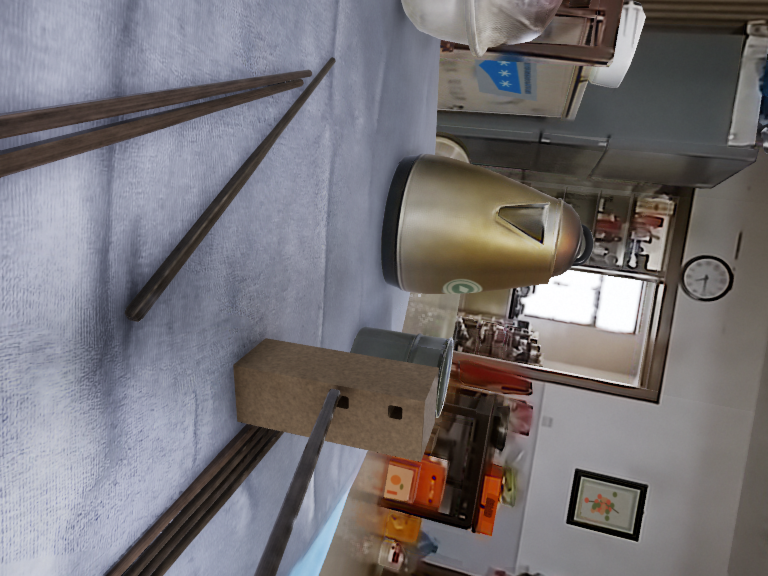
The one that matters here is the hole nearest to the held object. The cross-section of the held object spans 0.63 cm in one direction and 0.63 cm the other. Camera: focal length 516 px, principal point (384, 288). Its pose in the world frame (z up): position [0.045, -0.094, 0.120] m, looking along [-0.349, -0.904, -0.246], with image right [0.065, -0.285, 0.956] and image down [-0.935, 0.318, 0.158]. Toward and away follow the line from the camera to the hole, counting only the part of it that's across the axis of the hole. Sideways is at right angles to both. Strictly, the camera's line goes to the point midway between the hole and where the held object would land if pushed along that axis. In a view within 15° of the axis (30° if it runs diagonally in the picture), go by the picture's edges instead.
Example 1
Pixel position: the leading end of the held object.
(334, 393)
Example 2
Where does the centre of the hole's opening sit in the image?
(341, 401)
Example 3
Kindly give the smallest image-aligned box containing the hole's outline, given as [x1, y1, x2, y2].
[335, 394, 348, 409]
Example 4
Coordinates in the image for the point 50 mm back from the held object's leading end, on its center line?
(321, 426)
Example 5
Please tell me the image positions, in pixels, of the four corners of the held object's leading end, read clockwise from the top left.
(330, 387), (340, 389), (338, 399), (328, 397)
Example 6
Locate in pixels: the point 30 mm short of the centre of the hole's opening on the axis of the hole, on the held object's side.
(321, 431)
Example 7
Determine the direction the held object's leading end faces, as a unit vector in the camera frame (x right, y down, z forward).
[0.02, -0.10, 0.99]
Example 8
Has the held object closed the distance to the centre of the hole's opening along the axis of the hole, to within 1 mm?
No
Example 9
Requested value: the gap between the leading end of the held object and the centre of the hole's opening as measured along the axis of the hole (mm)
5.2 mm
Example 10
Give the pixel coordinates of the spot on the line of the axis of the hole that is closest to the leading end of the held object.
(338, 406)
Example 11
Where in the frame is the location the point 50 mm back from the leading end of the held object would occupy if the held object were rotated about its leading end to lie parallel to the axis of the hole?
(295, 446)
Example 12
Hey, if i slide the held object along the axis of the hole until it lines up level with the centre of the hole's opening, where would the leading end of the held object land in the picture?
(337, 388)
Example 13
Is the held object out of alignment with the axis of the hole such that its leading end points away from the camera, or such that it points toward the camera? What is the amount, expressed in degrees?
Away, 19 deg
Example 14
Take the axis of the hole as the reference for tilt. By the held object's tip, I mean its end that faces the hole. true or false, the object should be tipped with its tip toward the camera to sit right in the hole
true
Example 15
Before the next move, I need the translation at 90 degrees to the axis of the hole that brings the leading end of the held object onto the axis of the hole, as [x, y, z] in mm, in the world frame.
[-8.0, 0.0, 2.7]
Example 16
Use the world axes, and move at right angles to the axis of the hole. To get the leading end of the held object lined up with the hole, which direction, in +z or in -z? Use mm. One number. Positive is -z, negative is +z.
-2.7
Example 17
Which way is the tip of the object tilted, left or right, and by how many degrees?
Left, 5 degrees
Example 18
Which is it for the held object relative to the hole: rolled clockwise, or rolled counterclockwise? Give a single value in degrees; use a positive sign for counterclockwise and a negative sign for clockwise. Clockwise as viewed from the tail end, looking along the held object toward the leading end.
-8
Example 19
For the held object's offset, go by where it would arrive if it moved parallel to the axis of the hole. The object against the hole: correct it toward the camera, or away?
away
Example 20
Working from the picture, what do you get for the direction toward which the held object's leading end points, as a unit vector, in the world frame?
[-0.25, -0.94, -0.24]
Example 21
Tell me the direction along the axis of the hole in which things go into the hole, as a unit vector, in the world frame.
[0.00, -1.00, 0.00]
